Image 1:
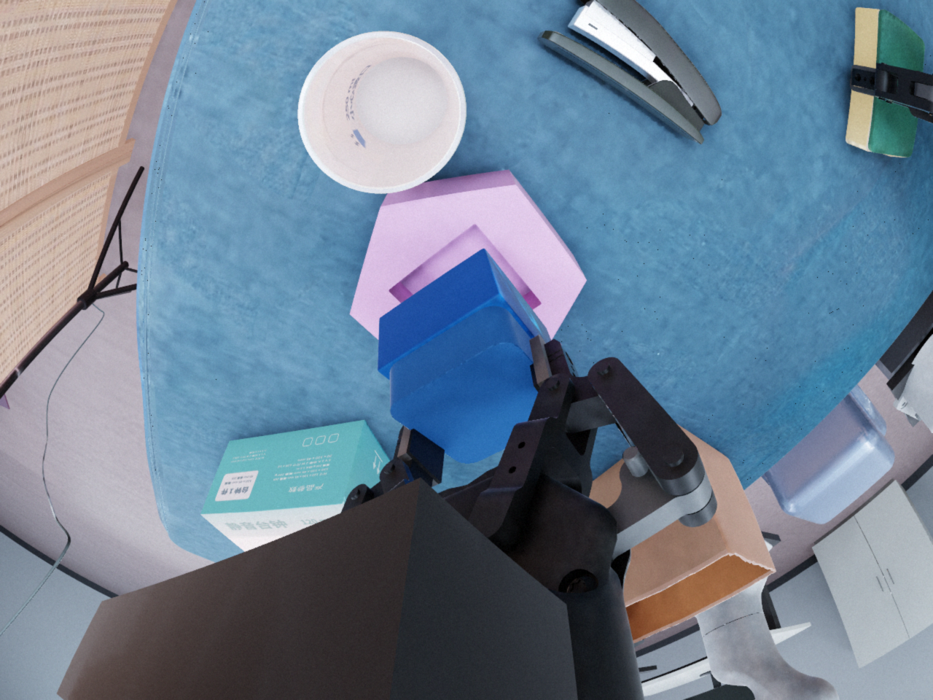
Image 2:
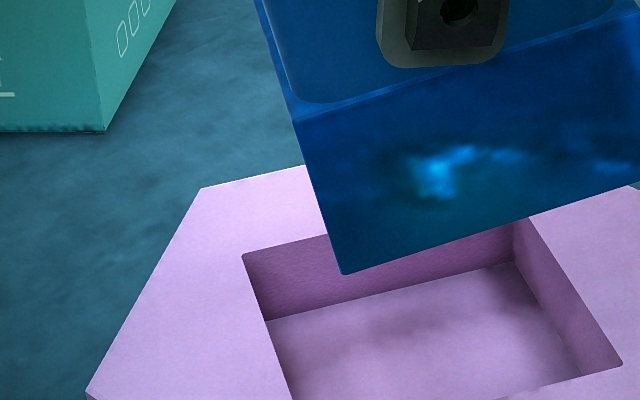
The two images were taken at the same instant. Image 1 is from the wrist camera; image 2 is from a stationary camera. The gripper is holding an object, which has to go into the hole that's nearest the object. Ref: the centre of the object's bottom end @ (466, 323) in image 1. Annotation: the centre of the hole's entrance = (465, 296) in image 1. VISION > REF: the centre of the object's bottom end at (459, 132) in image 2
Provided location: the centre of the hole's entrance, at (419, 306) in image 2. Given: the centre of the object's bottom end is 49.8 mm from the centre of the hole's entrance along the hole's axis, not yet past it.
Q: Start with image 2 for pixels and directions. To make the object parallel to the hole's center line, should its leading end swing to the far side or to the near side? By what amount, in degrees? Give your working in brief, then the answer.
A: If it were straight, the object would be seen about 57° from end-on
It's seen about 53° from end-on
Its rear end leans 57 - 53 = 4° to the near side, so its leading end points to the far side
So: near side, 4°
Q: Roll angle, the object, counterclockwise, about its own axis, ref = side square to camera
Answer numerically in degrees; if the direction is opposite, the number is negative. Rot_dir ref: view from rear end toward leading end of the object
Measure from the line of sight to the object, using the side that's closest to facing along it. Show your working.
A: Across its leading end, its midline runs from (310, 180) to (607, 85)
Square to the camera, that would run from (308, 168) to (613, 95)
So it's rolled about 7° counterclockwise
So: 7
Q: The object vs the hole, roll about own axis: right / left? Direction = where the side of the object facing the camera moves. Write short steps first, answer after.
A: Across its leading end, its midline runs from (310, 180) to (607, 85)
Matched to the hole, that would run from (313, 186) to (603, 79)
So it's rolled about 4° left
So: left
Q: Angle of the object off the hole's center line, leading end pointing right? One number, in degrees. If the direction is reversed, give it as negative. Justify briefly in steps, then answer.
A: Leading end at (459, 132)
10 mm back along its center line: (450, 94)
If it were straight, that would be at (456, 92)
The difference has a component of 6.8 px left
At about 4.88 px/mm, that's 6.8 / 4.88 = 1.4 mm
Its rear end leans asin(1.4 / 10) = 8° that way, so its leading end points right
So: 8
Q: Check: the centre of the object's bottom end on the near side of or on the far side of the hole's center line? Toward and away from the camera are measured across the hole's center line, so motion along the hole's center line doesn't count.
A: near side
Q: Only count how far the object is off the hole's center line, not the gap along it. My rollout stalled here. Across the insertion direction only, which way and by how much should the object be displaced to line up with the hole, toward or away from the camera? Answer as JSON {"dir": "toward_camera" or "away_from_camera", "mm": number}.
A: {"dir": "away_from_camera", "mm": 4.3}
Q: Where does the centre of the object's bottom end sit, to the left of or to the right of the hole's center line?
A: right
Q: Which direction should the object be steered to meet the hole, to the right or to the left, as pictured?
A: It should be steered to the left.
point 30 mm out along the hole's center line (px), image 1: (466, 322)
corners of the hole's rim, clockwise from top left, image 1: (387, 290), (474, 223), (542, 303), (458, 358)
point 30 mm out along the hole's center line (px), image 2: (410, 201)
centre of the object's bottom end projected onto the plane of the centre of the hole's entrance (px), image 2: (470, 314)
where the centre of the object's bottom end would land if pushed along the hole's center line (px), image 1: (465, 279)
